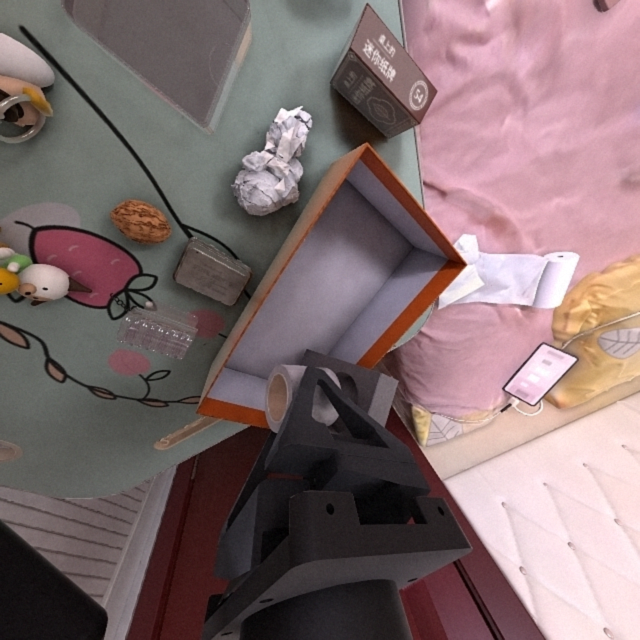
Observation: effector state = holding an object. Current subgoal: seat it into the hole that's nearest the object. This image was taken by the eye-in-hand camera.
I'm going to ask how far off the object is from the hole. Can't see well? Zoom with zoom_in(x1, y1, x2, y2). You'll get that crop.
zoom_in(250, 340, 400, 490)
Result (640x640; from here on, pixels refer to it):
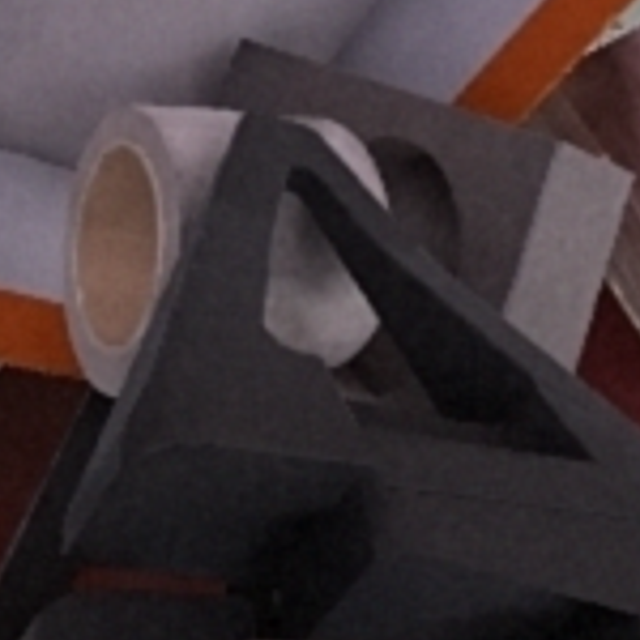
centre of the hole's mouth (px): (367, 259)
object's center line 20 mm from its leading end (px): (229, 240)
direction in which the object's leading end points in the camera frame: [0.80, 0.19, 0.56]
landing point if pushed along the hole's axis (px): (378, 256)
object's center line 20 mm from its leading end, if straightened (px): (233, 211)
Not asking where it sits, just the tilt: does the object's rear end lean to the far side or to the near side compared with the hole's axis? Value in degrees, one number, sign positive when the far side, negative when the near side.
-2
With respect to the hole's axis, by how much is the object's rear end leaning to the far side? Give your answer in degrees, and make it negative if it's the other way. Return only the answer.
-2
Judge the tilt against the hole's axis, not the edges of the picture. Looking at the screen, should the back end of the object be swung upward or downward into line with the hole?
upward
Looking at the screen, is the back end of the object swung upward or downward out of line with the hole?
downward
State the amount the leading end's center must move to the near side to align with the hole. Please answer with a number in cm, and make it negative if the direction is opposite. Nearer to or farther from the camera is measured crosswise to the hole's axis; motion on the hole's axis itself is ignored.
-0.31
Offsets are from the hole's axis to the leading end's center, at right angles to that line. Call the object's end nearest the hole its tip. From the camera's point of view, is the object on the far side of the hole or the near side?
The near side
